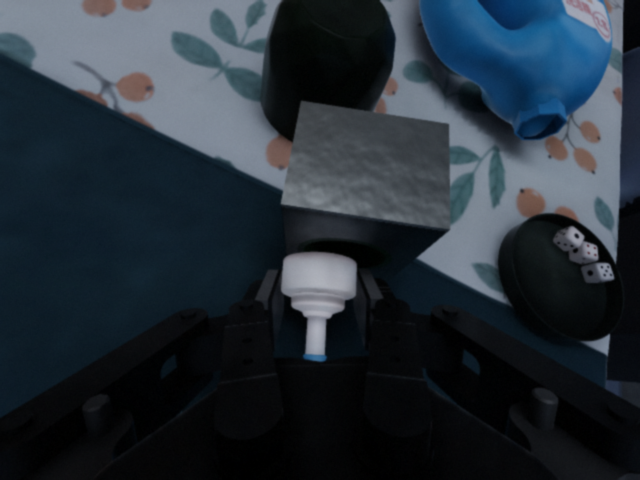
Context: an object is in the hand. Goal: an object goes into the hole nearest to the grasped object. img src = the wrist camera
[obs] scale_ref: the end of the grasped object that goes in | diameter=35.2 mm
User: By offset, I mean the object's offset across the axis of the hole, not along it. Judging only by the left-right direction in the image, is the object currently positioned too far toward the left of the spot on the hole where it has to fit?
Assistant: Yes

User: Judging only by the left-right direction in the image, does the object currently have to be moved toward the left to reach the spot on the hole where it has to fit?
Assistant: No

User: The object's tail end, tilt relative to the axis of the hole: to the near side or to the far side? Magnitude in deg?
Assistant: far side, 1°

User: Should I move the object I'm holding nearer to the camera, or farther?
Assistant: I should move it nearer.

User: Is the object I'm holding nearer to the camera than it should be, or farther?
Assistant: It's farther than it should be.

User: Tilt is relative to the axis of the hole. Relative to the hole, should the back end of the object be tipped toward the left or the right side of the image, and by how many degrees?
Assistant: Toward the left side, 5 degrees

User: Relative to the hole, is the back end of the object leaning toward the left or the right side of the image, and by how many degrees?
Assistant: Toward the right side, 5 degrees
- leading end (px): (320, 262)
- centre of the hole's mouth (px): (343, 255)
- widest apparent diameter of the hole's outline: 82 px
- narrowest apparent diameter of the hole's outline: 26 px
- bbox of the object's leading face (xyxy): [283, 251, 356, 272]
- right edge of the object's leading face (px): (356, 264)
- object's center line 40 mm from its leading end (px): (315, 350)
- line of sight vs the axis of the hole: 72°
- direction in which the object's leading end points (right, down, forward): [0.05, -0.94, 0.34]
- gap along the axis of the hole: 2 mm
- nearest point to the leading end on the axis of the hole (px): (343, 260)
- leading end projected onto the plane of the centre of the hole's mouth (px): (320, 258)
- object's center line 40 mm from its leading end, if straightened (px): (307, 350)
